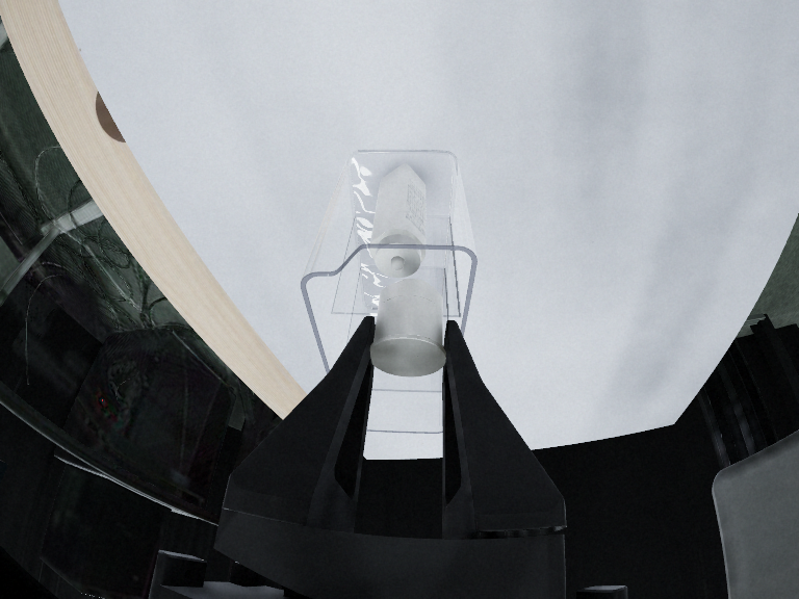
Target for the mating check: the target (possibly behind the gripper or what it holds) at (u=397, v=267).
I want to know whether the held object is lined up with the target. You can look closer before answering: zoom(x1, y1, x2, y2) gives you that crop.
zoom(340, 260, 480, 400)
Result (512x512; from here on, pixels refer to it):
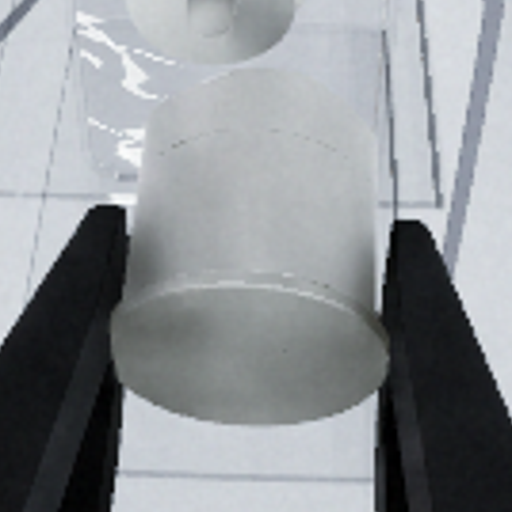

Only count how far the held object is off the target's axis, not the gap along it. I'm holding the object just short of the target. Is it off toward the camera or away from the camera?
It's off away from the camera.

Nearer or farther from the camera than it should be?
farther

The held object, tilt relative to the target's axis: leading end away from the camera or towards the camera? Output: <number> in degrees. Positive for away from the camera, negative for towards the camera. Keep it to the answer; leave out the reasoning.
-4
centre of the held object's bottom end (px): (259, 144)
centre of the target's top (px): (209, 27)
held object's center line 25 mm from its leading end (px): (246, 352)
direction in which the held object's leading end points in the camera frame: [0.07, -0.78, 0.63]
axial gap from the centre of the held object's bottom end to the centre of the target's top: 16 mm
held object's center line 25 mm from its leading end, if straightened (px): (252, 341)
